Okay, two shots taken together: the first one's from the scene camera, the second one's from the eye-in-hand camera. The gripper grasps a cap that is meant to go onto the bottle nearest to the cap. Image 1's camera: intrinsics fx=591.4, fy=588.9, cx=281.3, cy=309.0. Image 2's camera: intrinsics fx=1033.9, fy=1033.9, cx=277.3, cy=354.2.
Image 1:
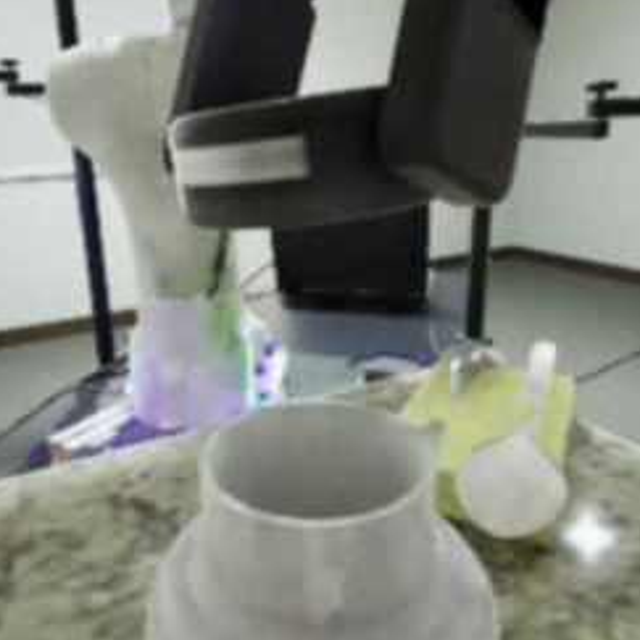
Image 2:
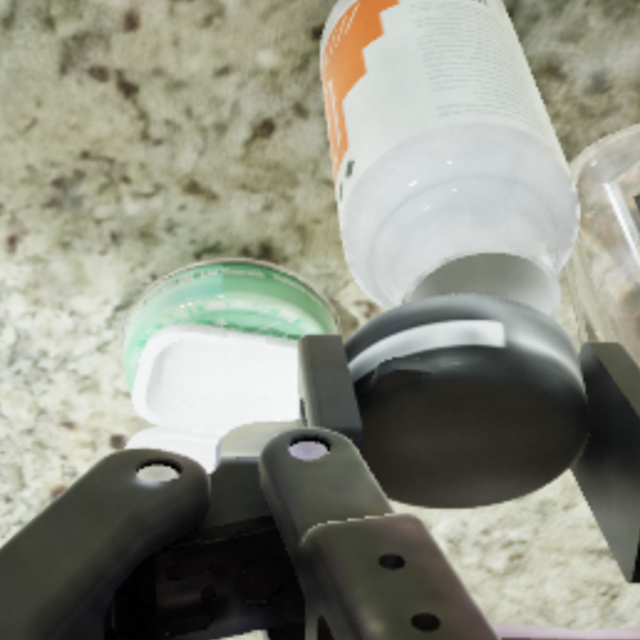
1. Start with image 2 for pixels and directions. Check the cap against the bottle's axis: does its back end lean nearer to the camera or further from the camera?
further

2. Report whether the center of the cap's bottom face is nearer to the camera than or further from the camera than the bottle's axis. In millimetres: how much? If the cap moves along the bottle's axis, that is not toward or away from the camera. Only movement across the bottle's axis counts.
17.8 mm nearer

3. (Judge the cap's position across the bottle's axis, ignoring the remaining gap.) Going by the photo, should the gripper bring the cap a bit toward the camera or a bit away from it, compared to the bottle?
A bit away from the camera, 17.8 mm.

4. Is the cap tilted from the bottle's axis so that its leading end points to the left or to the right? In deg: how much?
5° right

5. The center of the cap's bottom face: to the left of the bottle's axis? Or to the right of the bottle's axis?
left

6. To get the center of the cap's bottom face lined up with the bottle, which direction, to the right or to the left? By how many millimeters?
7.2 mm right
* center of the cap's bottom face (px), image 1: (317, 200)
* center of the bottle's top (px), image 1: (315, 451)
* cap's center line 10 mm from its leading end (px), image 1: (309, 132)
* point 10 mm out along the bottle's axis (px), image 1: (314, 383)
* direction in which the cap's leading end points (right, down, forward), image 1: [0.14, 0.94, 0.31]
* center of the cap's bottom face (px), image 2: (452, 374)
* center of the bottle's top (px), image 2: (479, 309)
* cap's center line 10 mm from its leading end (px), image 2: (457, 424)
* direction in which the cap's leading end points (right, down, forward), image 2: [0.03, -0.77, 0.64]
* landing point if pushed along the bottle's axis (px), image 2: (426, 251)
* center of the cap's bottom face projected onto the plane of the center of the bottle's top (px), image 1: (320, 390)

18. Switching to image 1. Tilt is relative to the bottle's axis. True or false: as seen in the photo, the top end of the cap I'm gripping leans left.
True

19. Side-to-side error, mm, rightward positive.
0.9 mm
